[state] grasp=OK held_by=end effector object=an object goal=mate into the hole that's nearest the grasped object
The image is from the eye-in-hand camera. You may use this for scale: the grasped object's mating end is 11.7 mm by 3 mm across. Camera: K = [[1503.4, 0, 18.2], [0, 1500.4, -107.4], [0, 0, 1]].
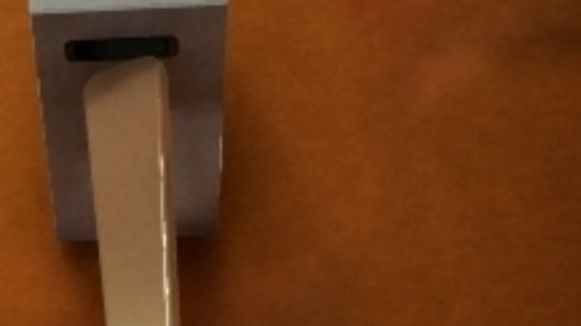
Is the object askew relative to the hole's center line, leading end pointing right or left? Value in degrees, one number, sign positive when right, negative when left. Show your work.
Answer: Leading end at (124, 69)
30 mm back along its center line: (137, 240)
If it were straight, that would be at (136, 269)
The difference has a component of 2.6 px right
At about 8.16 px/mm, that's 2.6 / 8.16 = 0.3 mm
Its rear end leans asin(0.3 / 30) = 1° that way, so its leading end points left
Answer: -1

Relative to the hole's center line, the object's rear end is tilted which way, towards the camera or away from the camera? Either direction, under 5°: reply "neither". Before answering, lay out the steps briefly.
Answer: If it were straight, the object would be seen about 56° from end-on
It's seen about 44° from end-on
Its rear end leans 56 - 44 = 12° towards the camera, so its leading end points away from the camera
Answer: Towards

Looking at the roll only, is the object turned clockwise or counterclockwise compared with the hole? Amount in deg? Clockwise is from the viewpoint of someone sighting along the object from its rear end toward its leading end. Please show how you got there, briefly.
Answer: Across its leading end, its midline runs from (88, 82) to (159, 55)
Matched to the hole, that would run from (84, 71) to (163, 67)
So it's rolled about 24° counterclockwise
Answer: 24° counterclockwise
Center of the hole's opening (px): (121, 49)
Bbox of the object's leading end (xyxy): [84, 48, 164, 89]
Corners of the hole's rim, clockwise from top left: (73, 41), (169, 37), (169, 56), (74, 60)
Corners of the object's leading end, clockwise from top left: (84, 75), (155, 48), (164, 62), (93, 89)
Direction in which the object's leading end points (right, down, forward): [0.00, -0.60, 0.80]
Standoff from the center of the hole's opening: 3.2 mm
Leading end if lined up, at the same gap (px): (122, 68)
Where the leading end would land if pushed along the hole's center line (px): (122, 50)
